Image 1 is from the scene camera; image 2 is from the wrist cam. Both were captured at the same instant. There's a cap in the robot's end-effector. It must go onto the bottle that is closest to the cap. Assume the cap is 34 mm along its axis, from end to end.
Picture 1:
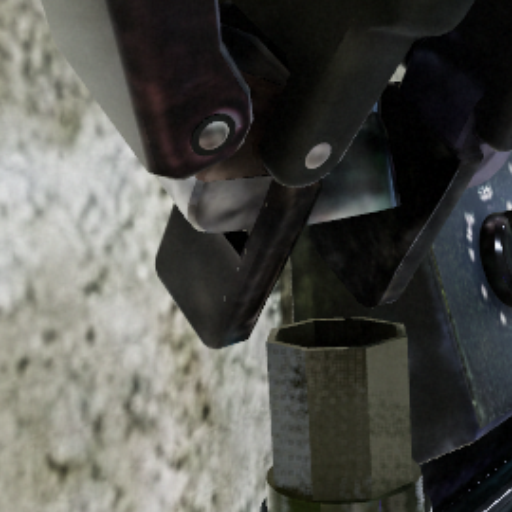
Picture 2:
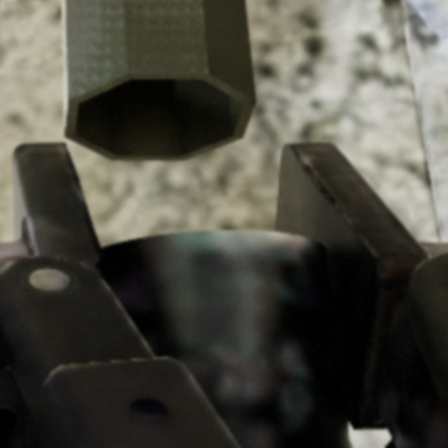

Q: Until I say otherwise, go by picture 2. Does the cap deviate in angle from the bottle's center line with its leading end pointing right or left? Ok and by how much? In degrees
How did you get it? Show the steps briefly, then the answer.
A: Leading end at (197, 262)
10 mm back along its center line: (205, 342)
If it were straight, that would be at (203, 339)
The difference has a component of 2.2 px right
At about 8.48 px/mm, that's 2.2 / 8.48 = 0.3 mm
Its back end leans asin(0.3 / 10) = 2° that way, so its leading end points left
Answer: Left, 2°

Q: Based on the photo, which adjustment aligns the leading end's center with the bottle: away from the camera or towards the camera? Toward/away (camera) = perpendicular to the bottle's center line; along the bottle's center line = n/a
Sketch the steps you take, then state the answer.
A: Picture 2: leading end at (197, 262), bottle at (157, 120)
Picture 1: leading end at (310, 221), bottle at (336, 332)
Let g be the gap along the axis, d the offset away from picture 2's camera, and s the offset to the right in picture 2
s ≈ 3.7 mm
In picture 2 it looks 18.1 mm out along the axis: 0.88 g + 0.48 d - 0.01 s = 18.1
In picture 1 it looks -3.4 mm across the axis (right is positive): -0.79 d - 0.61 s = -3.4
Solving: g = 19.8 mm, d = 1.4 mm
Answer: Towards

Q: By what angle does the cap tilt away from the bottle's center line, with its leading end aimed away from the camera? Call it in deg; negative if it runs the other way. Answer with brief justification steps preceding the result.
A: If it were straight, the cap would be seen about 68° from end-on
It's seen about 77° from end-on
Its back end leans 77 - 68 = 9° away from the camera, so its leading end points towards the camera
Answer: -9

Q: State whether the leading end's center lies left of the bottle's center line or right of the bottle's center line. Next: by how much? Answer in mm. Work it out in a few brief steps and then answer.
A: Leading end at (197, 262), bottle at (157, 120)
Gap along the axis ≈ 19.9 mm
Pushed straight on, it lands at (186, 123)
Its miss has a component of 28.5 px right
Scale that way ≈ 7.76 px/mm
Offset = 28.5 / 7.76 = 3.7 mm
Answer: Right, 3.7 mm
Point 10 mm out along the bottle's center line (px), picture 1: (333, 276)
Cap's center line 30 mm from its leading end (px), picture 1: (277, 46)
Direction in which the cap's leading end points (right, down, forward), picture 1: [0.19, 0.98, 0.05]
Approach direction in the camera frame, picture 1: [0.06, 0.99, 0.13]
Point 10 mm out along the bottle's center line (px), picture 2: (161, 188)
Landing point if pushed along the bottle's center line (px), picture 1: (316, 336)
